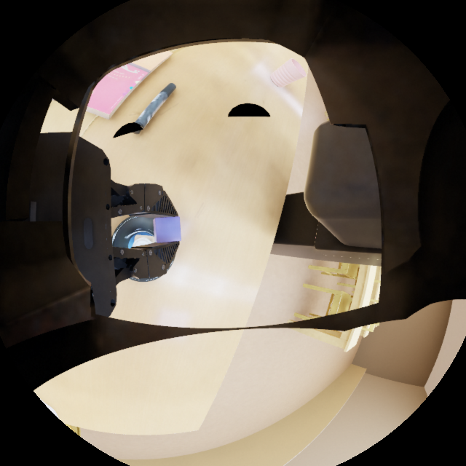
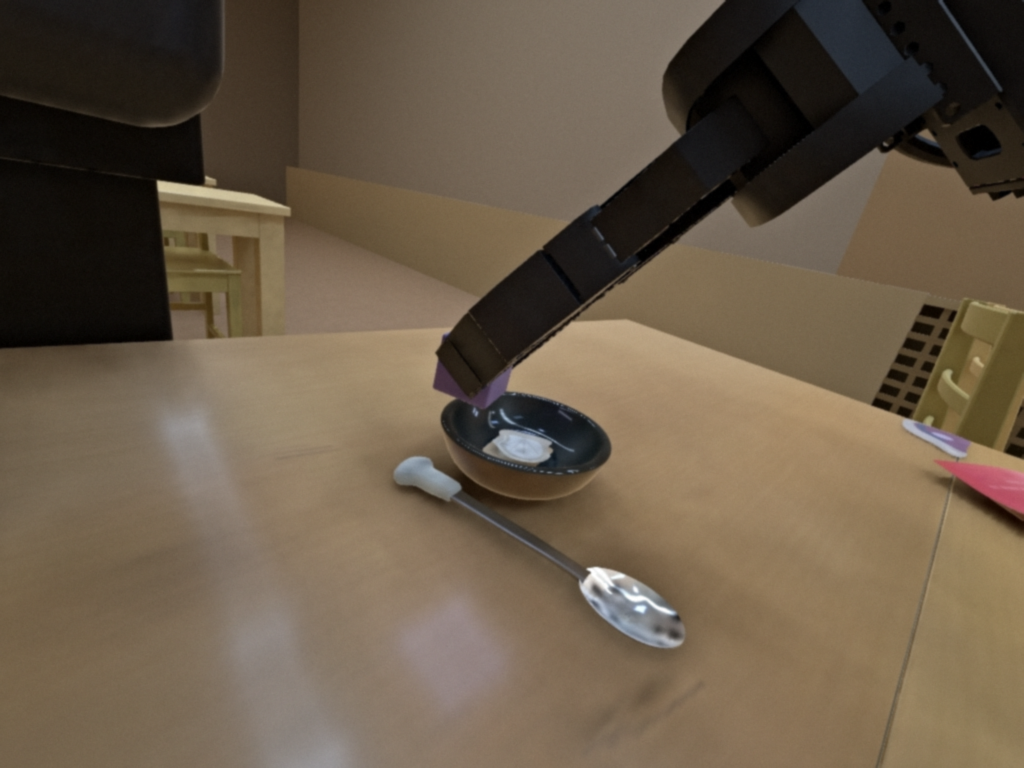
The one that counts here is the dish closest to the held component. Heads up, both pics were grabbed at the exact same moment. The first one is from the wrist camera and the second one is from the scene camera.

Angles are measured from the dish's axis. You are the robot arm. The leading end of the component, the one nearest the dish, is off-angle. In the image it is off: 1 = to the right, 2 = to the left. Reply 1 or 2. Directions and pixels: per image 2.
2
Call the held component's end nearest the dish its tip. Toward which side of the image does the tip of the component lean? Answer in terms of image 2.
Left
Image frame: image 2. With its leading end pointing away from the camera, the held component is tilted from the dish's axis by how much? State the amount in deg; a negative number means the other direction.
2
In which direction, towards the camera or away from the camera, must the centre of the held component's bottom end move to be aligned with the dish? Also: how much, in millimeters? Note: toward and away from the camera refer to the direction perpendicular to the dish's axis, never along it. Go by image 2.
away, 14 mm
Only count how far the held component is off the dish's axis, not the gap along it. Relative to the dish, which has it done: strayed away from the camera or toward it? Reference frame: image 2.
toward
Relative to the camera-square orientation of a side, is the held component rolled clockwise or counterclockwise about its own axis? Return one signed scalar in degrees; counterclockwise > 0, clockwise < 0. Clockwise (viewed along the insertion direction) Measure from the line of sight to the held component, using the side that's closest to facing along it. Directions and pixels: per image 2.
-21
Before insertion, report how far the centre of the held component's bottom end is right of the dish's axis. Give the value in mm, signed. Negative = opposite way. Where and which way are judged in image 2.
-33
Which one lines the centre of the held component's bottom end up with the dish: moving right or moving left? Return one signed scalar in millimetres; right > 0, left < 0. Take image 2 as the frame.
33
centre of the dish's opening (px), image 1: (144, 248)
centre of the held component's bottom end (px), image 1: (164, 229)
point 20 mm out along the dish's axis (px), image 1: (145, 250)
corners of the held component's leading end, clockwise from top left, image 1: (153, 219), (174, 218), (176, 239), (154, 241)
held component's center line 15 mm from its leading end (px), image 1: (166, 229)
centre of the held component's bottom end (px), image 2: (470, 390)
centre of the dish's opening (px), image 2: (526, 424)
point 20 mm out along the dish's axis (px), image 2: (533, 392)
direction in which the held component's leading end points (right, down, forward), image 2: [-0.24, 0.89, 0.39]
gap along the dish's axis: 20 mm
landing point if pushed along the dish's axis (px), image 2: (464, 425)
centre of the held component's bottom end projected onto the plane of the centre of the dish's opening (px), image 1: (161, 229)
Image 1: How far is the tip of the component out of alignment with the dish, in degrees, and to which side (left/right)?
4 degrees, right
